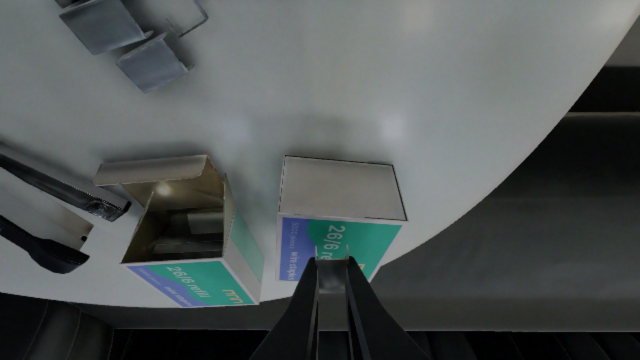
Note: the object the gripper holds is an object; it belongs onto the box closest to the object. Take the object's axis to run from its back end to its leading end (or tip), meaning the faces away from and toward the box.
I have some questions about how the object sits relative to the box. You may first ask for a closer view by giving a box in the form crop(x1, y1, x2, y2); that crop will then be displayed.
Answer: crop(170, 20, 510, 360)
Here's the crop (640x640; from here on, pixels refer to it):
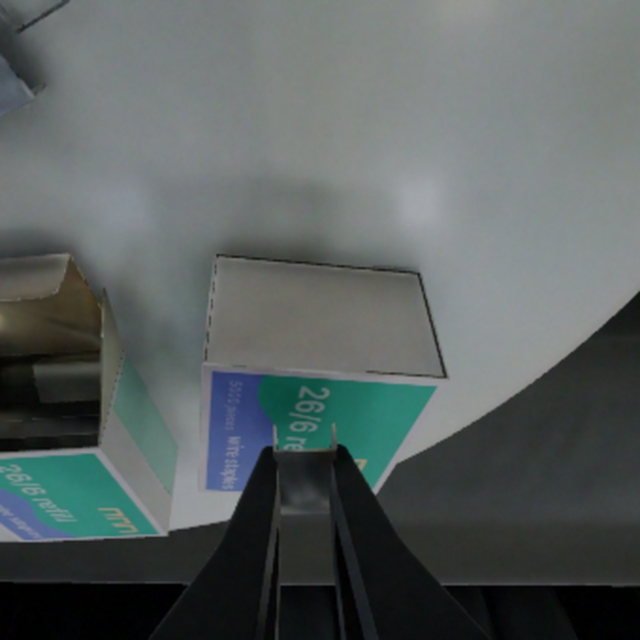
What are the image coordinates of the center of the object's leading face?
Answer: (304, 459)
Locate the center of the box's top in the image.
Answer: (304, 445)
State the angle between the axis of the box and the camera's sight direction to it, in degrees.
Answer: 63
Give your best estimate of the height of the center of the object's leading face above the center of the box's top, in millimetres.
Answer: 10.6
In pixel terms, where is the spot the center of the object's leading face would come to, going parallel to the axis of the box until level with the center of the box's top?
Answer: (302, 417)
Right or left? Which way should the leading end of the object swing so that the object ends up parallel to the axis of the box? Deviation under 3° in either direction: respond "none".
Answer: none
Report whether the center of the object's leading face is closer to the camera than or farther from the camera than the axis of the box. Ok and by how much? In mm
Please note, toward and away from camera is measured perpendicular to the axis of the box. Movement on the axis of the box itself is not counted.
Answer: 14.4 mm closer
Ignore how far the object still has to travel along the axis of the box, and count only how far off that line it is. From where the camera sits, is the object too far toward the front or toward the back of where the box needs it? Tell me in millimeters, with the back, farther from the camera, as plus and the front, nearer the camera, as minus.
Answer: -14.4 mm
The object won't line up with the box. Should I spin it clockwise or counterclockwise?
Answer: Spin it 9° clockwise.
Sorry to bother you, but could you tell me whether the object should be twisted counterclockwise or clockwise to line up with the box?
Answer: Clockwise
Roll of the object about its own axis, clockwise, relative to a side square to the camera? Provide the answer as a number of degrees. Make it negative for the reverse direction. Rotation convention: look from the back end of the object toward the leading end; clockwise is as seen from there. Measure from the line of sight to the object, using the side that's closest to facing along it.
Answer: 1
